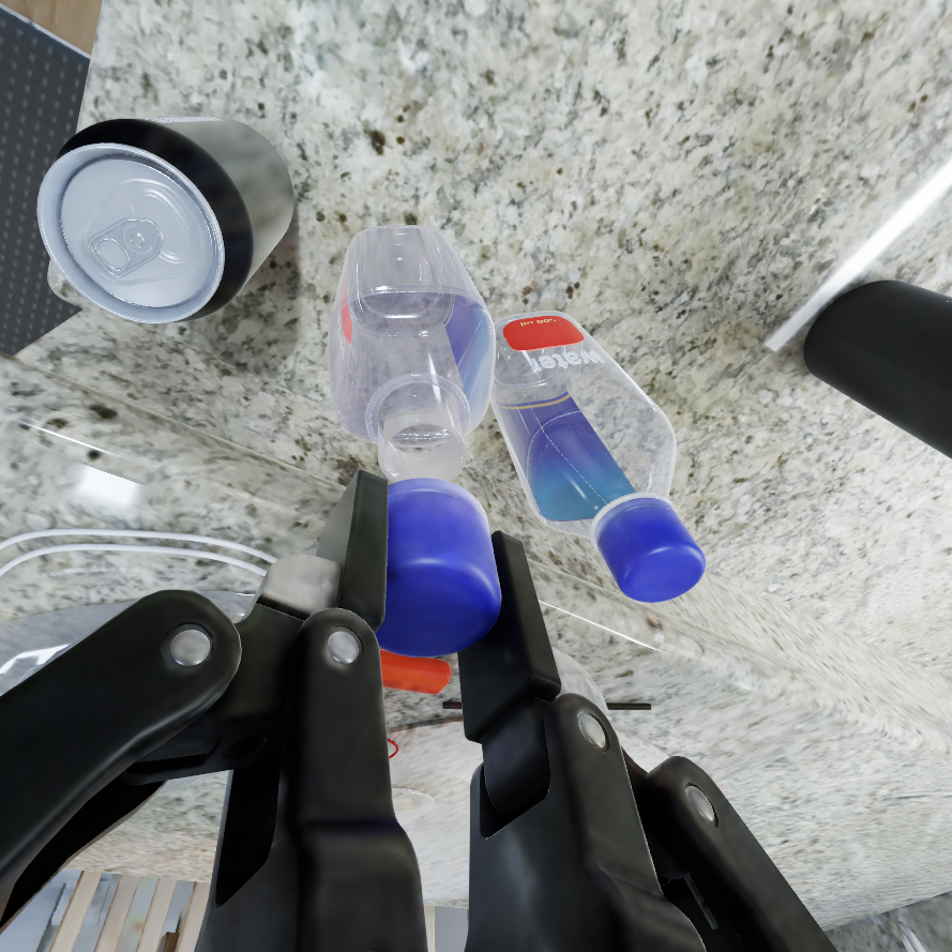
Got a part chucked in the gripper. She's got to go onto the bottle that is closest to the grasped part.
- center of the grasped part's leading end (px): (422, 529)
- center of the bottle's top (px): (422, 456)
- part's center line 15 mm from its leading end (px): (424, 580)
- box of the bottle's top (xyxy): [378, 418, 467, 490]
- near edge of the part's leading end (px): (416, 477)
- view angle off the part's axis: 42.9 degrees
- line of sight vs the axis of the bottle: 37.5 degrees
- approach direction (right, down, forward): [-0.06, -0.52, 0.85]
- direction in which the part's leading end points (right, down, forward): [-0.01, -0.48, 0.88]
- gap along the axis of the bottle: 27.3 mm
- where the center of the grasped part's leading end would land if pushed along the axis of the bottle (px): (414, 458)
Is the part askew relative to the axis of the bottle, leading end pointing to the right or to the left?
right
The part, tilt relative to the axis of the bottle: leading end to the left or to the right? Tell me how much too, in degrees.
2.6 degrees right
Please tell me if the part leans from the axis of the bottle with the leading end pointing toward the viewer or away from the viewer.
away
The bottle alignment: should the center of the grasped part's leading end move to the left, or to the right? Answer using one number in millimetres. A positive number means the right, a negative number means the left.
2.3
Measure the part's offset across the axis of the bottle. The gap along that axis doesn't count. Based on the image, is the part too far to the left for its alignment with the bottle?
Yes
